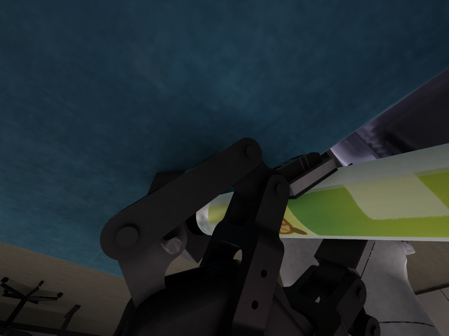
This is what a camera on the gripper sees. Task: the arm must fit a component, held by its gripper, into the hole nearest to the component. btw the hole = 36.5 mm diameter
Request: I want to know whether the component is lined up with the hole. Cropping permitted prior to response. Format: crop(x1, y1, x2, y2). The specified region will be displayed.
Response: crop(100, 106, 330, 336)
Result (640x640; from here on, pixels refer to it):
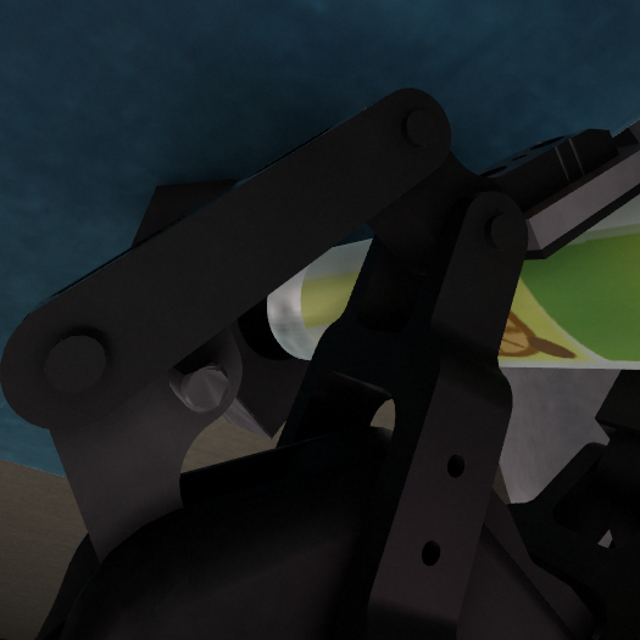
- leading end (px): (306, 306)
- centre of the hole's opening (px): (282, 307)
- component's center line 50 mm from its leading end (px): (409, 295)
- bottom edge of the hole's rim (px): (281, 360)
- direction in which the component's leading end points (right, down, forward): [-0.64, 0.24, 0.73]
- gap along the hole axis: 11 mm
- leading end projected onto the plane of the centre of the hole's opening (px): (290, 306)
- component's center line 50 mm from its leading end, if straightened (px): (402, 306)

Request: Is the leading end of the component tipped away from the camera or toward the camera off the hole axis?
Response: toward

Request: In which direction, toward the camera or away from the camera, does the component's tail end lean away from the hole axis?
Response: away

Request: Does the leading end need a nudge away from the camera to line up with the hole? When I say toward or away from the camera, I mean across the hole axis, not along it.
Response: no

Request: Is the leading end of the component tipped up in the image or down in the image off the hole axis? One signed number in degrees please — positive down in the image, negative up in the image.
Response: +3.4

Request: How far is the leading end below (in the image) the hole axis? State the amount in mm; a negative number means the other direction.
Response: 0
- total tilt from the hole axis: 4.8 degrees
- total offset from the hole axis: 3 mm
